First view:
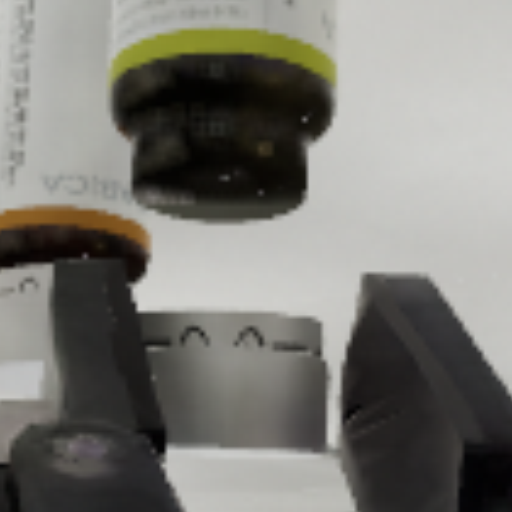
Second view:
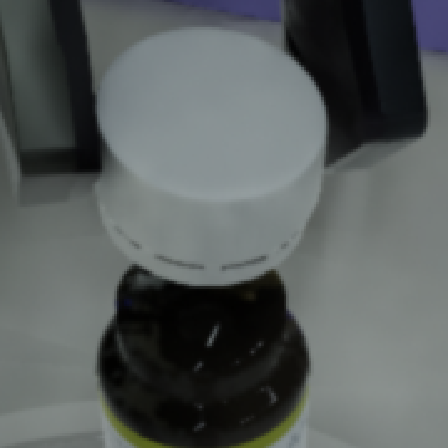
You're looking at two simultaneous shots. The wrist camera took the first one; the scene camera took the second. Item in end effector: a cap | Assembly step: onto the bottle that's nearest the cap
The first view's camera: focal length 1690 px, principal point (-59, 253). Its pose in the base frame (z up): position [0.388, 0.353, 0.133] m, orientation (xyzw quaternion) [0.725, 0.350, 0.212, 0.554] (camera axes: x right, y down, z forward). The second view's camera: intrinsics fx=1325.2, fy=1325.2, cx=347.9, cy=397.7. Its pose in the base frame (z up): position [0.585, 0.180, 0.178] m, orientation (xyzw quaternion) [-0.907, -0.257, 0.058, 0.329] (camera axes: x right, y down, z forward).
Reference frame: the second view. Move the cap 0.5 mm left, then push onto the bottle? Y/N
No. Tilt the cap's back end 4.3 degrees left and 8.6 degrees to the far side, pivoting on its leading end. Then make that move, and slide it straight on.
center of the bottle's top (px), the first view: (217, 195)
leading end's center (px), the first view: (219, 320)
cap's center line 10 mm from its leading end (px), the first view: (218, 418)
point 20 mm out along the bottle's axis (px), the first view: (211, 381)
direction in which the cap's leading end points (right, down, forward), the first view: [0.04, -0.99, 0.14]
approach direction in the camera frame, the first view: [0.08, -0.95, 0.30]
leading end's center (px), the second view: (204, 202)
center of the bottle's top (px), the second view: (201, 298)
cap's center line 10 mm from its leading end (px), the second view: (210, 134)
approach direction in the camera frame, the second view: [-0.07, 0.63, 0.78]
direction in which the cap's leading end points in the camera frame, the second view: [-0.15, 0.50, 0.85]
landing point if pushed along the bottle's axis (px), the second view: (206, 296)
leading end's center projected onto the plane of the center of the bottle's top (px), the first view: (223, 195)
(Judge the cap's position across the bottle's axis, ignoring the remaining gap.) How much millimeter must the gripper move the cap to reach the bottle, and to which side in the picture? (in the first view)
0.6 mm to the left
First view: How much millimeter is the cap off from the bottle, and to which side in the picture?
0.6 mm to the right
